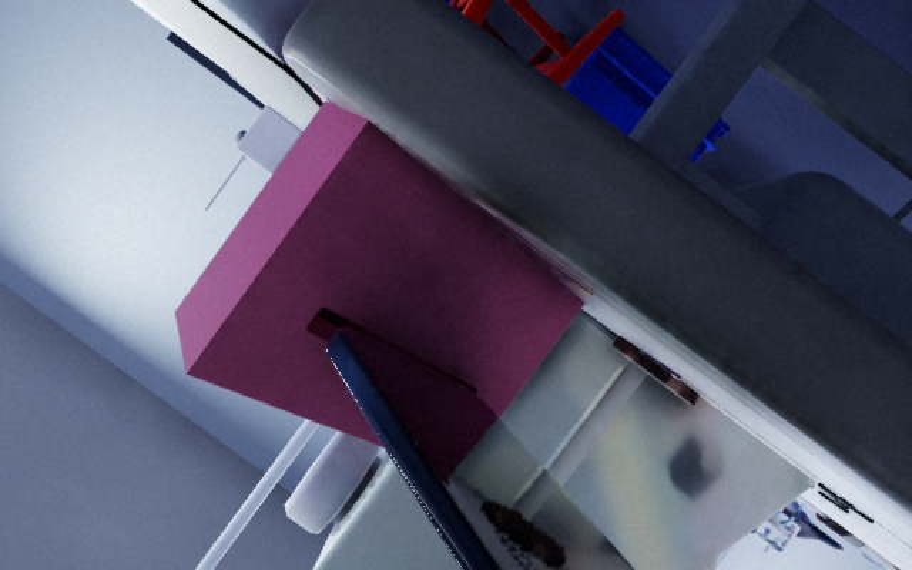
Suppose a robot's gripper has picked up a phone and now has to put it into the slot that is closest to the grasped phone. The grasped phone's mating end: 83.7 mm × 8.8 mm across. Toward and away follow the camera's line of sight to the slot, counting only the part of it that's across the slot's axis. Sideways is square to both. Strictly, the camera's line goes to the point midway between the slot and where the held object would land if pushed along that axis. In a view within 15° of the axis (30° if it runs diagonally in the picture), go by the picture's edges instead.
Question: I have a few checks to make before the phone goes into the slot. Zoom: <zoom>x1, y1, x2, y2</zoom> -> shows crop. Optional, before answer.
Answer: <zoom>200, 150, 620, 570</zoom>
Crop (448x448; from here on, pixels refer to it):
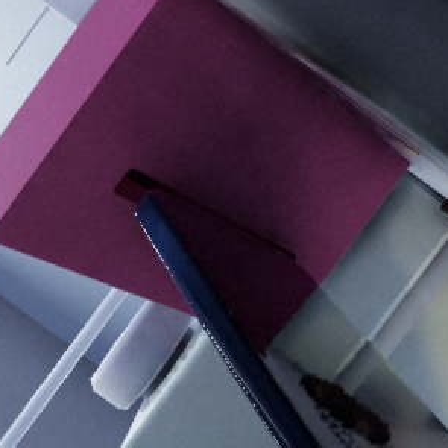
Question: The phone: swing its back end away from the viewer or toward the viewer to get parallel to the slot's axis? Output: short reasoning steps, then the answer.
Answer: If it were straight, the phone would be seen about 40° from end-on
It's seen about 43° from end-on
Its back end leans 43 - 40 = 3° away from the viewer, so its leading end points toward the viewer
=> toward
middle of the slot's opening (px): (215, 228)
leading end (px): (219, 231)
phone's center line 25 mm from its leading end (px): (252, 272)
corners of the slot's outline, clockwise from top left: (130, 166), (297, 255), (282, 276), (111, 192)
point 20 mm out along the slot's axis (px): (239, 257)
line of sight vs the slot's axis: 40°
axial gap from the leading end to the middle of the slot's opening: 3.0 mm
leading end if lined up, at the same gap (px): (219, 232)
